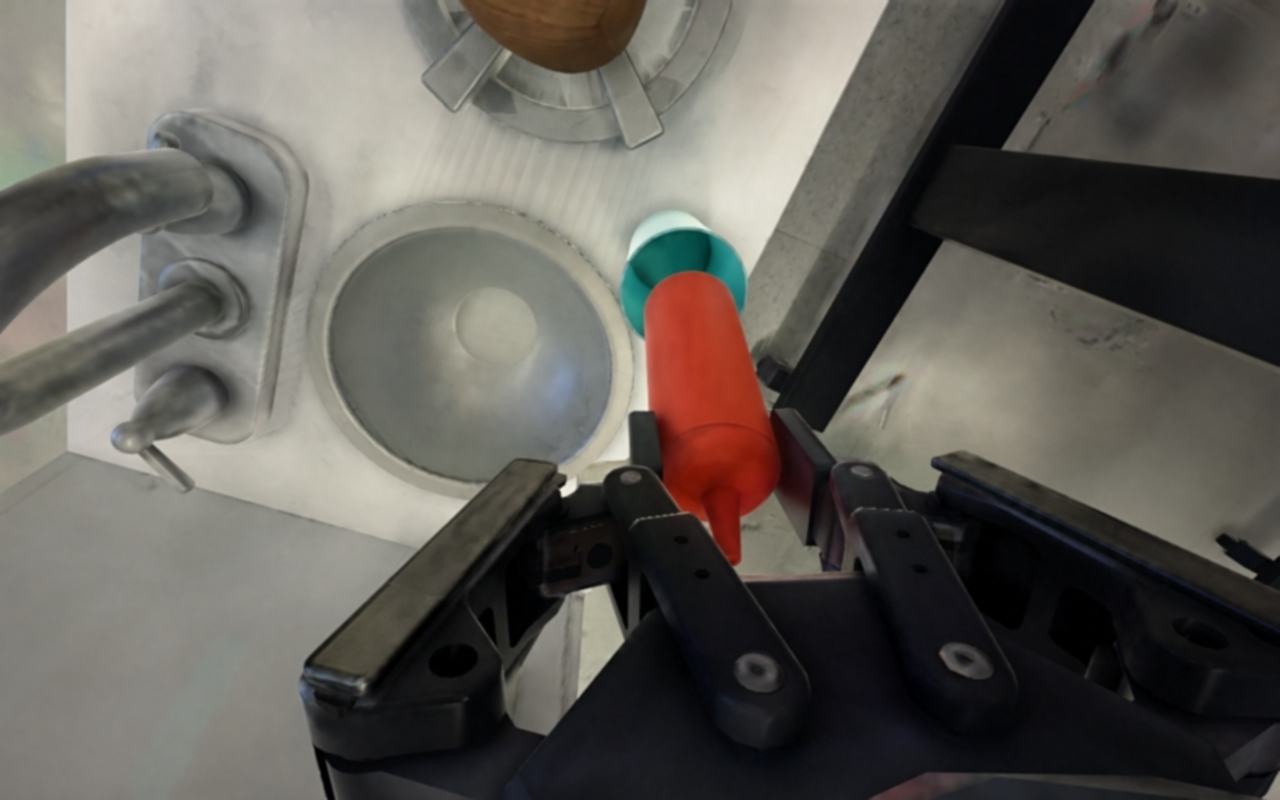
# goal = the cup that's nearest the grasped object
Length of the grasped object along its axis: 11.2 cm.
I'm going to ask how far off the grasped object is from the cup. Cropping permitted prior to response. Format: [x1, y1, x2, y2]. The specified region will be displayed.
[480, 120, 950, 590]
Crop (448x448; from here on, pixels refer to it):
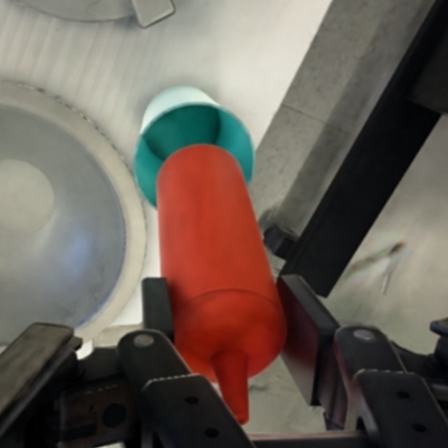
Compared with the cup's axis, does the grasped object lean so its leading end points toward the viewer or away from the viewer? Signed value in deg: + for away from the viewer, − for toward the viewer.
-12
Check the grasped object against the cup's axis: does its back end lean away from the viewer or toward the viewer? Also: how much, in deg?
away, 12°
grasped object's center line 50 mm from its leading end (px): (212, 261)
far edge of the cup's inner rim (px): (211, 216)
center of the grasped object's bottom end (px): (199, 181)
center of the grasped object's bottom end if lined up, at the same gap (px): (195, 167)
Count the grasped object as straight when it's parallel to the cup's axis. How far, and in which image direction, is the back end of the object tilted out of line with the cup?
5° to the left
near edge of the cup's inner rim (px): (175, 108)
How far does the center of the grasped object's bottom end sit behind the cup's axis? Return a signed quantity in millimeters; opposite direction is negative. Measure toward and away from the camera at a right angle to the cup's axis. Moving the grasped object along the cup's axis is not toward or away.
6.1
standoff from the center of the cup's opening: 3.5 mm
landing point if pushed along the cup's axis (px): (198, 179)
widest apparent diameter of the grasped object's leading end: 87 px
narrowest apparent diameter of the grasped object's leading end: 74 px
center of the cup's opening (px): (194, 164)
